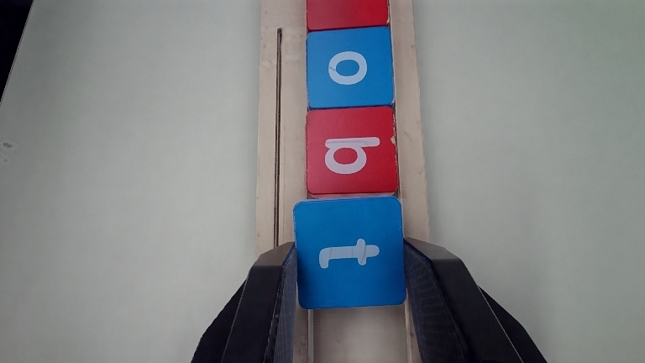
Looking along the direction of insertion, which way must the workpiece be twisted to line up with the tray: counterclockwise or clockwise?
clockwise
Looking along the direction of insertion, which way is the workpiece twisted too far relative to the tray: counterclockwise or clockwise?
counterclockwise
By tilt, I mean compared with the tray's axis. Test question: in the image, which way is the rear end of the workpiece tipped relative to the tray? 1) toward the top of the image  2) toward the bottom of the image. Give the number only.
2
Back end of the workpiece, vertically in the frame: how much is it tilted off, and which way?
12.3°, down
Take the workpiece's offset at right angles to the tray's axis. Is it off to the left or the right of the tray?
left
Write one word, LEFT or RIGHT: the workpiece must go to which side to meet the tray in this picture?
RIGHT
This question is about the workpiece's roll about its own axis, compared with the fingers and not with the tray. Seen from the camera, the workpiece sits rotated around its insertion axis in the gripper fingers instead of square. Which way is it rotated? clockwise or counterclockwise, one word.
counterclockwise
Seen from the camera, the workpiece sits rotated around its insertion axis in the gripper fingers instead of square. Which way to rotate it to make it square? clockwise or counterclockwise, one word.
clockwise
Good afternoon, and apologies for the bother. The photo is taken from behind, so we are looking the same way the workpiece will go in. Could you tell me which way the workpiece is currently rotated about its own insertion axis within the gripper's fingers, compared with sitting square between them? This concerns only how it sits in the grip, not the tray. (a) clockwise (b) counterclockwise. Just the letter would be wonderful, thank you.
b
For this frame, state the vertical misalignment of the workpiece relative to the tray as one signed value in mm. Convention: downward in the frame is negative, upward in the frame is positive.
+14 mm
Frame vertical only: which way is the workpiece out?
Toward the top
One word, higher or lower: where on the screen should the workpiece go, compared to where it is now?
lower
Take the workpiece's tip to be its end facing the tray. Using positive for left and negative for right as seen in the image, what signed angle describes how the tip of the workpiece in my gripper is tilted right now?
3.7°
